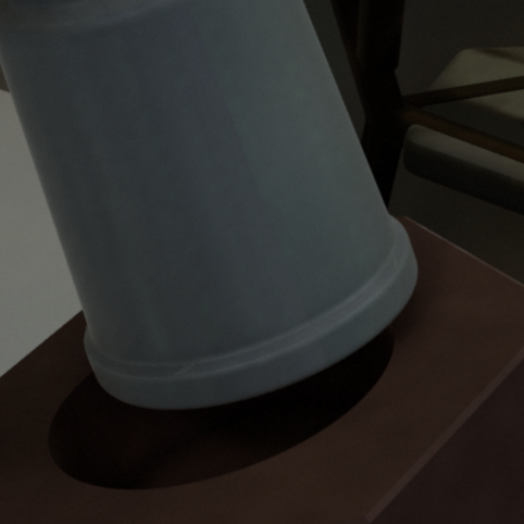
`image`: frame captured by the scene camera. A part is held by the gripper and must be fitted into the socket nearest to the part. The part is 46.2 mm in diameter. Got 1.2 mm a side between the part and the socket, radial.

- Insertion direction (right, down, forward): [0.30, 0.85, 0.43]
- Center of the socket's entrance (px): (219, 384)
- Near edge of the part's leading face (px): (284, 390)
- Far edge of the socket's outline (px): (195, 314)
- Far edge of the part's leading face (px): (231, 257)
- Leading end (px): (256, 318)
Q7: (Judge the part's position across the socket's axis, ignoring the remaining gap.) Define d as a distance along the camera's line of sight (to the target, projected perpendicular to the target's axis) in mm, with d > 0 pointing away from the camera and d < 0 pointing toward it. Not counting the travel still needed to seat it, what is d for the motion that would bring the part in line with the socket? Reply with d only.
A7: -7.4
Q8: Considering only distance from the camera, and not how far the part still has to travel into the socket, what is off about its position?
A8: It is too far from the camera
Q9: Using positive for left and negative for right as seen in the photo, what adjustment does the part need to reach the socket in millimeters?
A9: +7.7 mm
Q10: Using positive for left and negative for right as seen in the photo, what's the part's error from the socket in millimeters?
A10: -7.7 mm
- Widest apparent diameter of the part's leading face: 340 px
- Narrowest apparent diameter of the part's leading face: 143 px
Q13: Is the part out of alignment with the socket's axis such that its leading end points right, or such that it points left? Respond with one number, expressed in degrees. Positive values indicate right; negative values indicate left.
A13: 0
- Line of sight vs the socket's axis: 64°
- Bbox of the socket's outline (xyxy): [48, 292, 394, 488]
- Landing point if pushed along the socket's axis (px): (264, 342)
